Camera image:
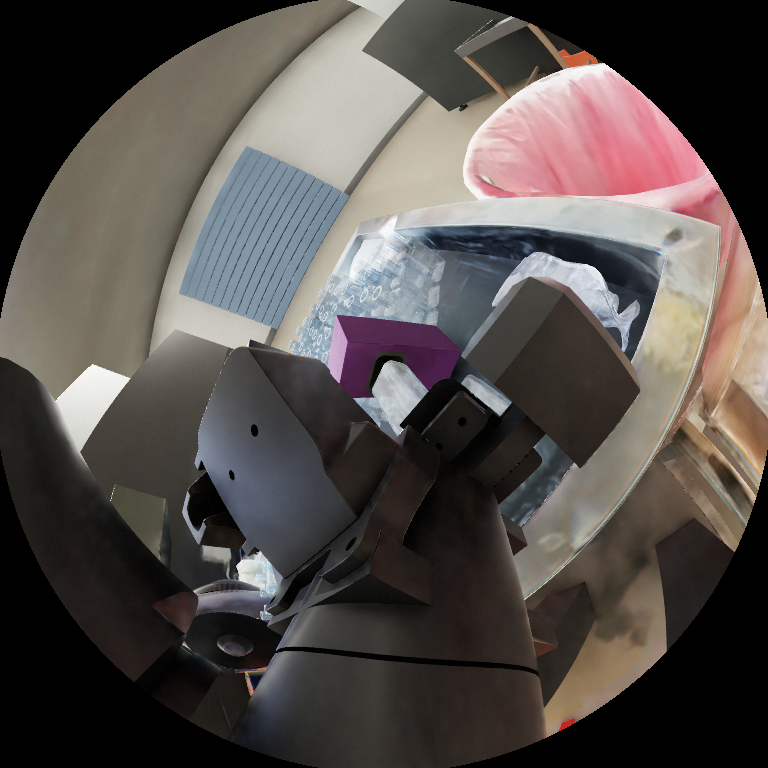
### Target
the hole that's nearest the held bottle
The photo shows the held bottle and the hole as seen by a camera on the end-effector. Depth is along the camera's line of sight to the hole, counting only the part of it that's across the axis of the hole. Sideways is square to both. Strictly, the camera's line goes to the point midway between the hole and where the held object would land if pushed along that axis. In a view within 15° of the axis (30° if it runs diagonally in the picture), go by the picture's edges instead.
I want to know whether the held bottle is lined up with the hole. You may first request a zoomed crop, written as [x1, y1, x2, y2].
[330, 340, 430, 440]
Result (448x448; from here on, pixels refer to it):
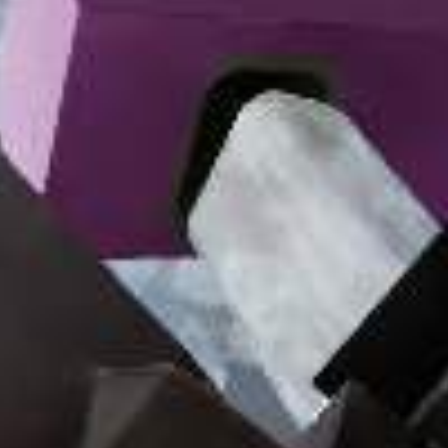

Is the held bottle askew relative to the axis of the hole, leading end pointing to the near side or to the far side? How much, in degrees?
far side, 2°

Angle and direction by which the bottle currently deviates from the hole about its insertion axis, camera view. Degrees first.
13° clockwise

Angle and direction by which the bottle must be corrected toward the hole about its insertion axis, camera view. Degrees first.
13° counterclockwise

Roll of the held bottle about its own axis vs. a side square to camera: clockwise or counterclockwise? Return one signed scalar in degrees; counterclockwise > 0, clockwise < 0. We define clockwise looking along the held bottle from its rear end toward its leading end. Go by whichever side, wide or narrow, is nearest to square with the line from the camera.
35

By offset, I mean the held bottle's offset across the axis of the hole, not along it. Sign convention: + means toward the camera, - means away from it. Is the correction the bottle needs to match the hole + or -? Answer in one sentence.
The correction is +.

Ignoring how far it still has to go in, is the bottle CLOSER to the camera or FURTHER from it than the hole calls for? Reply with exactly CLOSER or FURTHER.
FURTHER

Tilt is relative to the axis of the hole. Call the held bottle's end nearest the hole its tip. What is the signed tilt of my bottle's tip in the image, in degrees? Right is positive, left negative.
-4°

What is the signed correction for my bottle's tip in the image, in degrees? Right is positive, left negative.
4°

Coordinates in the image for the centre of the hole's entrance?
(251, 152)

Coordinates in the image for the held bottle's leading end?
(262, 171)

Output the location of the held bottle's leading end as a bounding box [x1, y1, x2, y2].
[185, 88, 339, 248]

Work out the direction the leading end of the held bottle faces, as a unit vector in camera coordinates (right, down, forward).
[-0.36, -0.55, 0.75]

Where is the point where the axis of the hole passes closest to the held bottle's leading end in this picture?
(257, 162)

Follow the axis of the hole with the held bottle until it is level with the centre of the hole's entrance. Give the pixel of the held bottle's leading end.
(257, 162)
